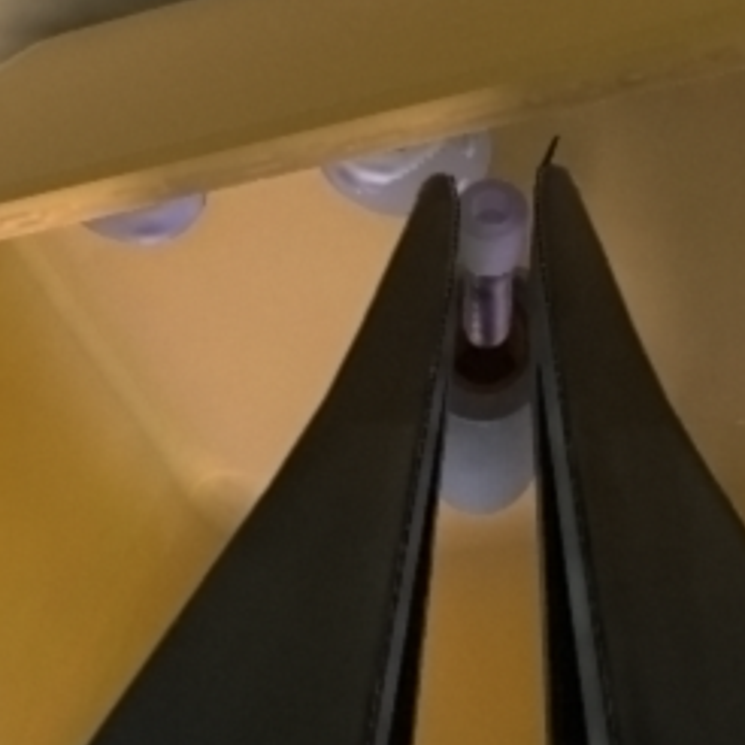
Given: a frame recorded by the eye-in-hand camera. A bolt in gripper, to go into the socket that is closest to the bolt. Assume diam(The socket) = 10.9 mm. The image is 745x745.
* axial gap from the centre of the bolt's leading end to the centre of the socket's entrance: 3.4 mm
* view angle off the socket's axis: 25°
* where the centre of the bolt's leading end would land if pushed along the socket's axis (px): [486, 338]
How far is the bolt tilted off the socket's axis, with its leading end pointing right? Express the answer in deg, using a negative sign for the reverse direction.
0
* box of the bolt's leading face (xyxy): [464, 303, 509, 349]
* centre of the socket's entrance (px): [485, 338]
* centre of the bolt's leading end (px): [487, 326]
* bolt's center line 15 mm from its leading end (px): [490, 248]
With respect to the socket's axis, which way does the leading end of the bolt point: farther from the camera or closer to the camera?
closer
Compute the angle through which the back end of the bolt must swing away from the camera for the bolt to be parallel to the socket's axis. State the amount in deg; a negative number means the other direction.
-8
